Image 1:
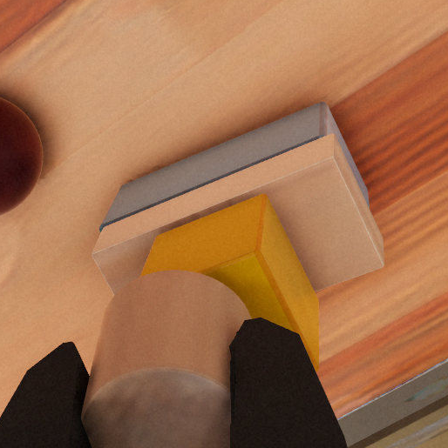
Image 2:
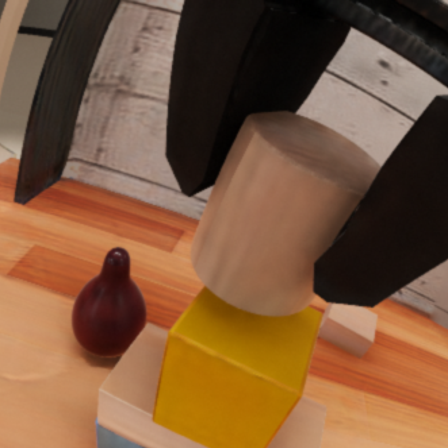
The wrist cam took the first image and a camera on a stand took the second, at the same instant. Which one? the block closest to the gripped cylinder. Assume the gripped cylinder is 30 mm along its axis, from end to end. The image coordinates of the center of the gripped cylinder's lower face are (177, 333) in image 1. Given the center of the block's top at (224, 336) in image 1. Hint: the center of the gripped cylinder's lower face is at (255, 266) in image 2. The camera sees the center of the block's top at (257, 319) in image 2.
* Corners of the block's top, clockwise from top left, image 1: (128, 299), (259, 248), (321, 372), (193, 415)
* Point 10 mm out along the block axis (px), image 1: (219, 363)
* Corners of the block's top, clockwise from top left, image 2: (223, 261), (325, 313), (304, 396), (166, 331)
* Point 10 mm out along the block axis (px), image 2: (275, 283)
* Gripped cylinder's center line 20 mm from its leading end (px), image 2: (297, 190)
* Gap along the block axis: 7.0 mm
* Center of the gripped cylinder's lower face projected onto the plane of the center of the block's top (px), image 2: (243, 291)
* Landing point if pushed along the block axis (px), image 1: (182, 315)
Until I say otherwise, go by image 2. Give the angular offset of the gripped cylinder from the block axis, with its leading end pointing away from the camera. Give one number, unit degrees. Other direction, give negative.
+6
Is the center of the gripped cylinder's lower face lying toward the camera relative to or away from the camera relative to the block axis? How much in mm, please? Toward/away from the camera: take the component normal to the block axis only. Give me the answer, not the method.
7.6 mm away
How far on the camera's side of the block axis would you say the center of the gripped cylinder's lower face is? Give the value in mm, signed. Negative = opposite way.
-7.6
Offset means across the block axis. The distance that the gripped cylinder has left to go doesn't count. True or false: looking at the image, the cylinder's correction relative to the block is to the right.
True
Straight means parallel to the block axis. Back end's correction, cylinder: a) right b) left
b
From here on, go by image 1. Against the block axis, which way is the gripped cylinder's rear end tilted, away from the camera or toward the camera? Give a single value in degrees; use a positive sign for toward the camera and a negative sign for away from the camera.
-3
